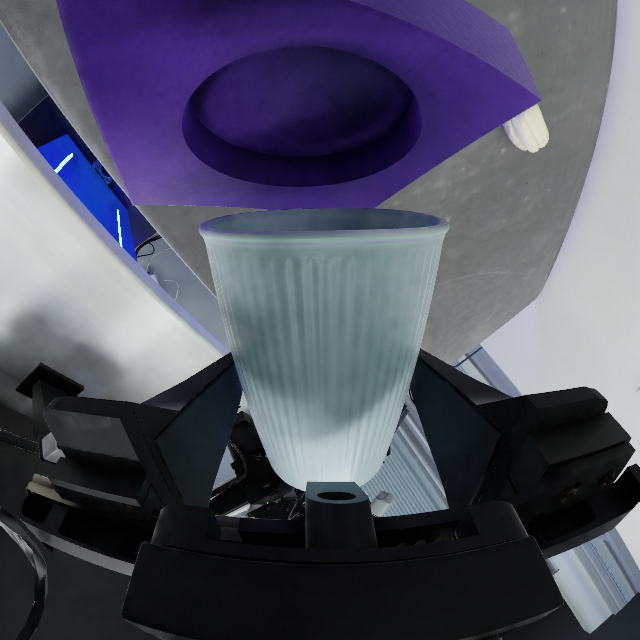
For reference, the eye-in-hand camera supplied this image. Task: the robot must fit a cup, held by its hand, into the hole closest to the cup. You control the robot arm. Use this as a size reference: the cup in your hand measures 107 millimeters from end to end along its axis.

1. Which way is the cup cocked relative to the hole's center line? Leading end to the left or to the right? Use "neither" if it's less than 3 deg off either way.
neither
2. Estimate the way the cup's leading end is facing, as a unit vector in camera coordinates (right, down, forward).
[-0.02, -0.92, -0.39]
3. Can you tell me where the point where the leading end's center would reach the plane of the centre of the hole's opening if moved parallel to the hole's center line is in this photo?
[320, 134]
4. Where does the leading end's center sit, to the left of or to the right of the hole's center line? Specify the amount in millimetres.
7.3 mm right
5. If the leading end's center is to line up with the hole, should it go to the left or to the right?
left
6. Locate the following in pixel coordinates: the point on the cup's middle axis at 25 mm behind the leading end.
[323, 284]
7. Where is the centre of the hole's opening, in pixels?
[300, 136]
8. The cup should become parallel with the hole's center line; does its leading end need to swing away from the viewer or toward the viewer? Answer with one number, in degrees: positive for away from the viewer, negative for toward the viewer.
26
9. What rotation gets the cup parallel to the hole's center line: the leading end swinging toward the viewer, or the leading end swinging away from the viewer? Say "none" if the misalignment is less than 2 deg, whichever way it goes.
away
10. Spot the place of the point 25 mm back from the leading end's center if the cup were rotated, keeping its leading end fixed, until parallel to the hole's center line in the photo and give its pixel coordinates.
[324, 286]
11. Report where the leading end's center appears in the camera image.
[322, 213]
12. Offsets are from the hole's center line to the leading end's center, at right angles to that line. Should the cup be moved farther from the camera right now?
Yes
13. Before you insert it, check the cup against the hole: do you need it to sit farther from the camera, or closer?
Farther
